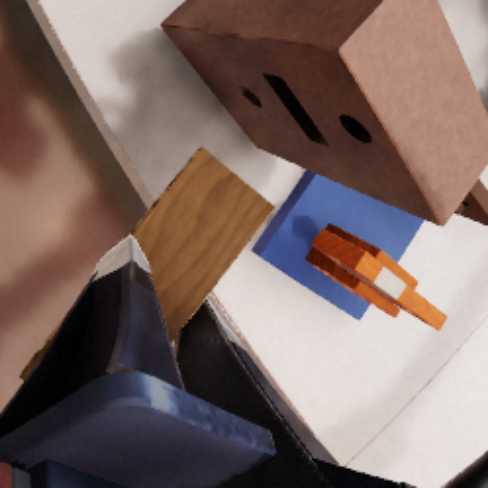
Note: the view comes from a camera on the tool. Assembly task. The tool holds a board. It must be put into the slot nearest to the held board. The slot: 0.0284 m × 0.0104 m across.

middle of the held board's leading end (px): (236, 177)
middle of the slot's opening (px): (296, 110)
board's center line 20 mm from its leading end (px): (191, 235)
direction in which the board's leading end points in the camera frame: [0.59, -0.75, 0.29]
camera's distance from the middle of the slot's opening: 16.1 cm
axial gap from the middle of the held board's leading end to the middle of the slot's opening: 2.57 cm
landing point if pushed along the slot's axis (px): (296, 111)
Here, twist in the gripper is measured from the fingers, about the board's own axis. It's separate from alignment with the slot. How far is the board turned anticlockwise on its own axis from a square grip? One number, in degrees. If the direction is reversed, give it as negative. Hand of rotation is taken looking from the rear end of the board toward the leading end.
+27
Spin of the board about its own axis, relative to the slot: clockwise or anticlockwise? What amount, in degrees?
27° anticlockwise
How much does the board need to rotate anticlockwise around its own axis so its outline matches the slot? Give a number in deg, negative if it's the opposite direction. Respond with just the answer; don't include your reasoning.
-27
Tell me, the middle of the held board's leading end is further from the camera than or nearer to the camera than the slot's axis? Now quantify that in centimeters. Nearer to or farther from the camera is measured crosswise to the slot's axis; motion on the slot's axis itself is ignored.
0.05 cm further
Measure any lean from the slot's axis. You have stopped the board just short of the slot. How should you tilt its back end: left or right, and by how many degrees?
Left, 4°
